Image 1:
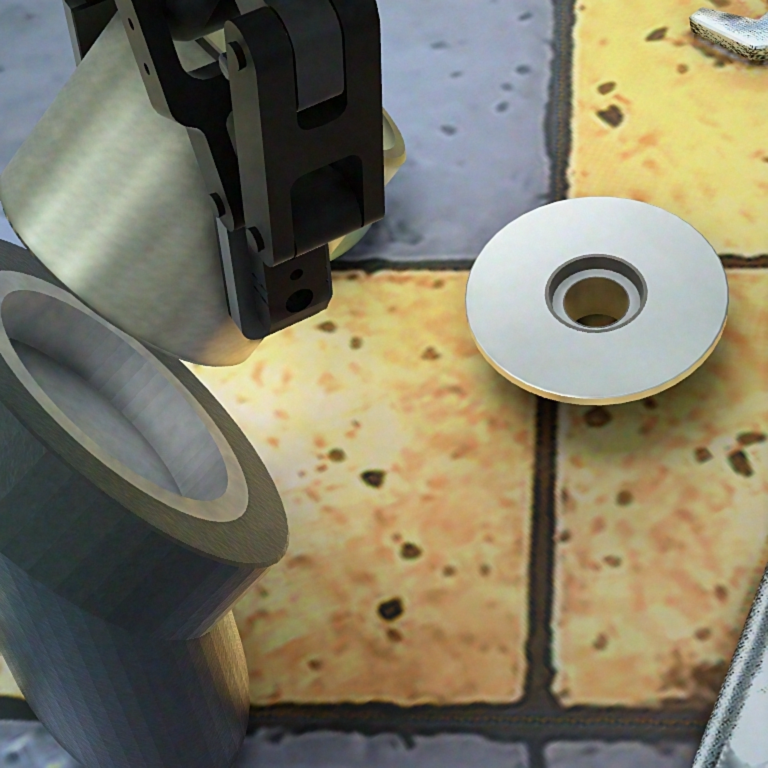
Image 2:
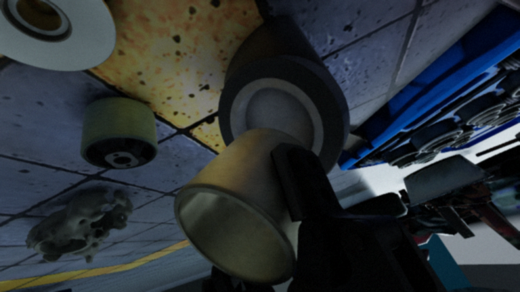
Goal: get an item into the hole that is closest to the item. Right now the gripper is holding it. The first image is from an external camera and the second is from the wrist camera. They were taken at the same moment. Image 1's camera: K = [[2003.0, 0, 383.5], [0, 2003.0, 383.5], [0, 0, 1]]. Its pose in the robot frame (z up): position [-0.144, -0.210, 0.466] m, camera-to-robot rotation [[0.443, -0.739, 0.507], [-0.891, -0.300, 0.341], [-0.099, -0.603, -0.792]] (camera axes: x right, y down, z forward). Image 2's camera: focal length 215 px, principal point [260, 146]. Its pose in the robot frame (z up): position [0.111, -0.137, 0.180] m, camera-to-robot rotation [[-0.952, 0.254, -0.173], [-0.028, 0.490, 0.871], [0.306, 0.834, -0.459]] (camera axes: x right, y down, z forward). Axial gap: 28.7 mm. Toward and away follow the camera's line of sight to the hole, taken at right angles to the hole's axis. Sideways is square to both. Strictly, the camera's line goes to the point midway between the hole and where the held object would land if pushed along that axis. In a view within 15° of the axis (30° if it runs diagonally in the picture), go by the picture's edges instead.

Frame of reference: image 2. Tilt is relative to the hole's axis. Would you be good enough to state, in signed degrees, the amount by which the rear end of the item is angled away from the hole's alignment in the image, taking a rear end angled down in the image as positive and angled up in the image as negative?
+7°

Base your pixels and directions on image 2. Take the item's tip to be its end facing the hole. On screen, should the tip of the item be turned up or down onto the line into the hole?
down

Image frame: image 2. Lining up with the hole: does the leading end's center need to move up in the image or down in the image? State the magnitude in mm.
up, 22.7 mm
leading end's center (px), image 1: [125, 266]
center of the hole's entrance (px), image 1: [117, 393]
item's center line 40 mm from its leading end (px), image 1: [228, 131]
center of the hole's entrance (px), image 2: [271, 130]
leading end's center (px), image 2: [272, 171]
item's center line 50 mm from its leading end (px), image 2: [238, 224]
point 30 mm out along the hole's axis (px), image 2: [253, 145]
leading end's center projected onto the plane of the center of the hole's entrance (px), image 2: [287, 154]
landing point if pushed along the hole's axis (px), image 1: [45, 355]
